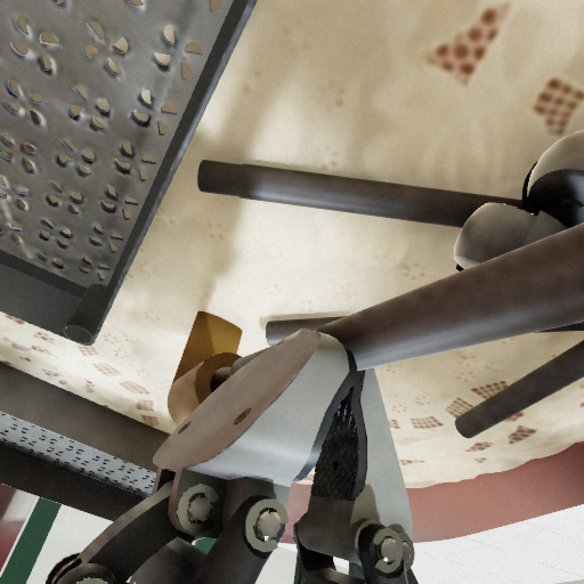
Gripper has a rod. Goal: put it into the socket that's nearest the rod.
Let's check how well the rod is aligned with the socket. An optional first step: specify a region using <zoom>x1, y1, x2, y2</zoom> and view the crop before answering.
<zoom>200, 330, 320, 450</zoom>
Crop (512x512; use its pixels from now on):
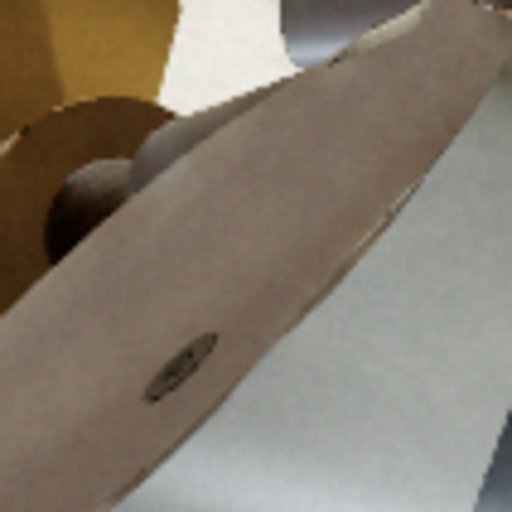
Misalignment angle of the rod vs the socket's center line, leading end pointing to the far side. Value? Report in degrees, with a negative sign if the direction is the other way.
0
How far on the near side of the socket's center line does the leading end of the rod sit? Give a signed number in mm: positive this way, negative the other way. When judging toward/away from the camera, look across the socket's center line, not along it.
1.6
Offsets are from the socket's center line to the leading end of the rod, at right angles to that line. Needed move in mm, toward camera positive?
-1.6 mm
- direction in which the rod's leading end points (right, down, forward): [-0.47, 0.27, 0.84]
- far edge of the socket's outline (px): [188, 204]
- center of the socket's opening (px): [121, 237]
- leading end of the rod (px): [198, 195]
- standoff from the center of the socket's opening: 24.5 mm
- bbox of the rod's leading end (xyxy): [124, 117, 269, 275]
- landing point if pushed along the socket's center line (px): [106, 240]
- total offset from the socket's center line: 1.6 mm
